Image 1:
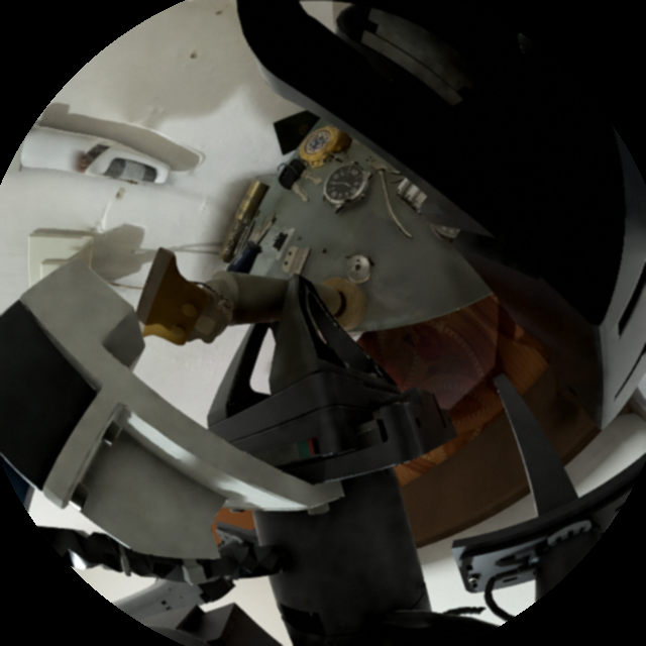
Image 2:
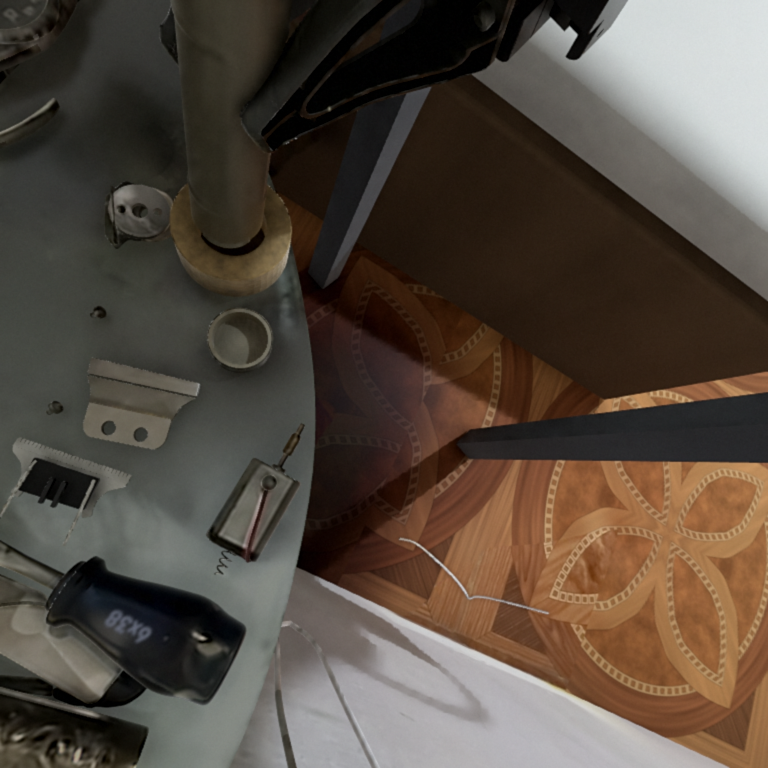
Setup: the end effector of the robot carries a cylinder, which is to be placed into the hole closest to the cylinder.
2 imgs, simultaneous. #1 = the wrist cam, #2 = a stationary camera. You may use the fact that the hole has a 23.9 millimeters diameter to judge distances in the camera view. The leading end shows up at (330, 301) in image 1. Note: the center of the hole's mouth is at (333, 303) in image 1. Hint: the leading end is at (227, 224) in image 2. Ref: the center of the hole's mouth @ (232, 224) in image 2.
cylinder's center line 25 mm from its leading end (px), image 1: (314, 300)
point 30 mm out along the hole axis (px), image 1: (309, 299)
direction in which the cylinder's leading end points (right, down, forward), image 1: [0.45, -0.07, 0.89]
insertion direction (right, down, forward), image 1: [0.56, 0.02, 0.83]
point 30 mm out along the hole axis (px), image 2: (228, 176)
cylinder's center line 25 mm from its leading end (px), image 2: (228, 176)
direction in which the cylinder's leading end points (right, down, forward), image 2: [-0.31, 0.28, 0.91]
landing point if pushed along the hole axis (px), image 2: (227, 227)
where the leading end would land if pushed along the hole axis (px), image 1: (331, 301)

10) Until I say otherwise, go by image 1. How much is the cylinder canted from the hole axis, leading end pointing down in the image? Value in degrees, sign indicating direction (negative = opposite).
-4

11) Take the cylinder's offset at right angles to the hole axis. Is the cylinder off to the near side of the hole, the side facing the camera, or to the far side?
far

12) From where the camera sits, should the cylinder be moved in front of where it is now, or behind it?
in front

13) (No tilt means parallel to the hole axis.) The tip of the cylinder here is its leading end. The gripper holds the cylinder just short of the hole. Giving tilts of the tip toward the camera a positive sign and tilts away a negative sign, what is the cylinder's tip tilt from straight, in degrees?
-8°

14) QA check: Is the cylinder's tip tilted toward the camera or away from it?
The tip is tilted 8° away from the camera.

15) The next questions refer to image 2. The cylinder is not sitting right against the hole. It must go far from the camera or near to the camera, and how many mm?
Far from the camera, by 1 mm.
